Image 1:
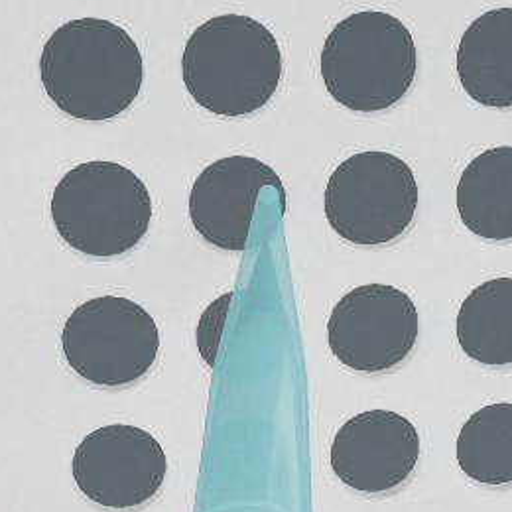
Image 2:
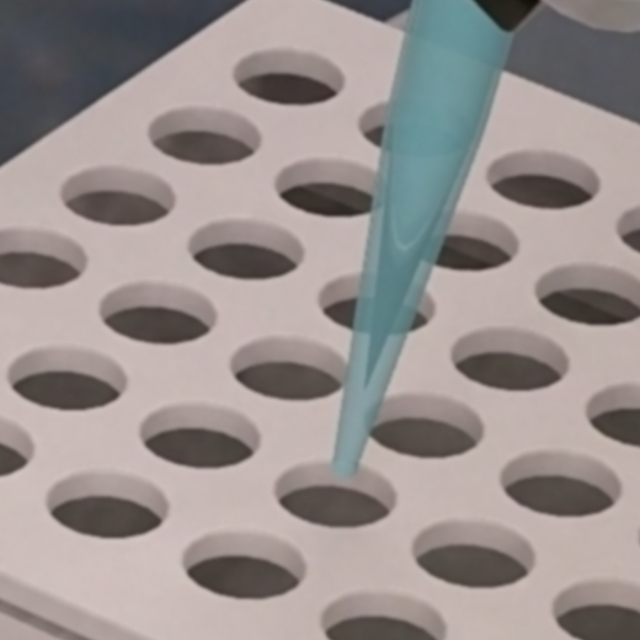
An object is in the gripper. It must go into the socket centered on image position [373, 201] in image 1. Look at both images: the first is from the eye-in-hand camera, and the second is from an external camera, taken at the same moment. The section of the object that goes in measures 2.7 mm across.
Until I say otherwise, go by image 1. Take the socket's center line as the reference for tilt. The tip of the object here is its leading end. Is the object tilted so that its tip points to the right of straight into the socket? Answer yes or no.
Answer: yes
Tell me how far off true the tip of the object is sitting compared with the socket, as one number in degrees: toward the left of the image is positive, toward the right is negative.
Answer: -7°
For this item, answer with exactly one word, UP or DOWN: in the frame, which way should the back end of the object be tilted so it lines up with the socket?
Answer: UP
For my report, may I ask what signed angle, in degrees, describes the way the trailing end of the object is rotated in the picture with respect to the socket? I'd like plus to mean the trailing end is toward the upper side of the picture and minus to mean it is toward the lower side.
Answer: -11°
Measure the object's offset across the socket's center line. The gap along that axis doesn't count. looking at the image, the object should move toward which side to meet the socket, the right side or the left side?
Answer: the right side
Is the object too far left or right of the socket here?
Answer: left
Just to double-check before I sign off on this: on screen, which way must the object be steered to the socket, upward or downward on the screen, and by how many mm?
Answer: Downward, 0.8 mm
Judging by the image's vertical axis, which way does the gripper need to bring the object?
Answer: Down
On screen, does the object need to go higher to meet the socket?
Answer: No
